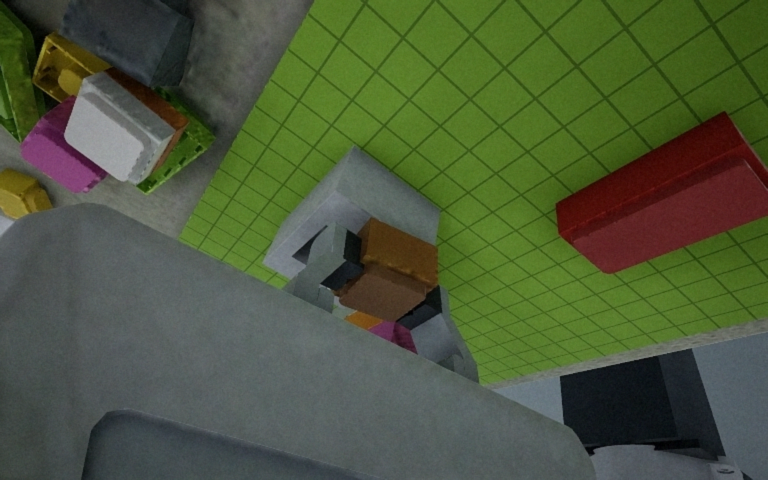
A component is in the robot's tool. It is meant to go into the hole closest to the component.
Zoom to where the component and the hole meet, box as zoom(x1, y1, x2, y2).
zoom(230, 30, 640, 440)
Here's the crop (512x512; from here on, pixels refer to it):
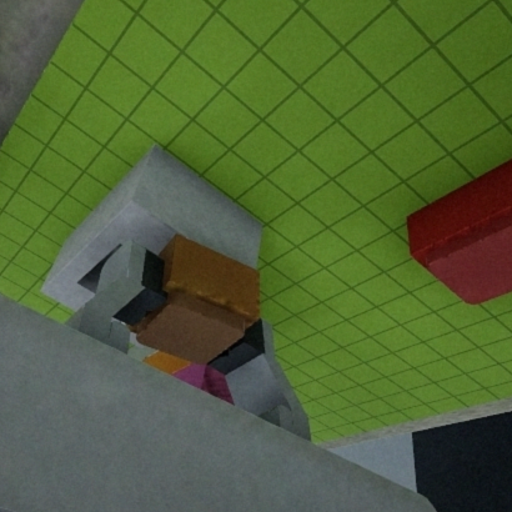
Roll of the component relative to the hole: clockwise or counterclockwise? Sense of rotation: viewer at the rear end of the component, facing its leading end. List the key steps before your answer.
Across its leading end, its midline runs from (153, 260) to (233, 294)
Matched to the hole, that would run from (156, 256) to (229, 296)
So it's rolled about 7° counterclockwise
So: counterclockwise
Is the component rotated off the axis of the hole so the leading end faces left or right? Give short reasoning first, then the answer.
Leading end at (194, 277)
20 mm back along its center line: (189, 327)
If it were straight, that would be at (182, 325)
The difference has a component of 7.7 px right
At about 3.17 px/mm, that's 7.7 / 3.17 = 2.4 mm
Its rear end leans asin(2.4 / 20) = 7° that way, so its leading end points left
So: left
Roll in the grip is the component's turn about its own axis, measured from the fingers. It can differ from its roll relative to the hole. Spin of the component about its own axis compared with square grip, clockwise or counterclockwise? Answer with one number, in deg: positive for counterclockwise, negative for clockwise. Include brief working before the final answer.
Across its leading end, its midline runs from (153, 260) to (233, 294)
Square in the fingers, that would run from (157, 255) to (228, 297)
So it's rolled about 10° counterclockwise
So: 10
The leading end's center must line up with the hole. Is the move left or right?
left
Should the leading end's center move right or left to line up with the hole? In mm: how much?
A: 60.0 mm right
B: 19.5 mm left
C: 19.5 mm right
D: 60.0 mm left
B
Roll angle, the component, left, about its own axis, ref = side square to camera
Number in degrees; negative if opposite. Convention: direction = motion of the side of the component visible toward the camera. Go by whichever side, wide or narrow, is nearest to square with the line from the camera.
-27
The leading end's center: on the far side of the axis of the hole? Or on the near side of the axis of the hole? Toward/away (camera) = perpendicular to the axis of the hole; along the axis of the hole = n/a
near side
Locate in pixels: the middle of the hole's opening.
(134, 287)
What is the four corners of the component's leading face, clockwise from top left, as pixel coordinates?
(176, 232), (260, 270), (209, 314), (133, 284)
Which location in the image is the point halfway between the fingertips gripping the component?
(190, 289)
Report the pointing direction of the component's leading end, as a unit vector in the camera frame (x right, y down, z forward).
[0.08, -0.76, 0.65]
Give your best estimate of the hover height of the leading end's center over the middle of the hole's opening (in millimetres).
3.9
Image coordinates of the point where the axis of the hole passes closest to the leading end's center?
(131, 295)
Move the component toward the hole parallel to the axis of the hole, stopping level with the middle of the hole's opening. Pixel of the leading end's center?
(196, 269)
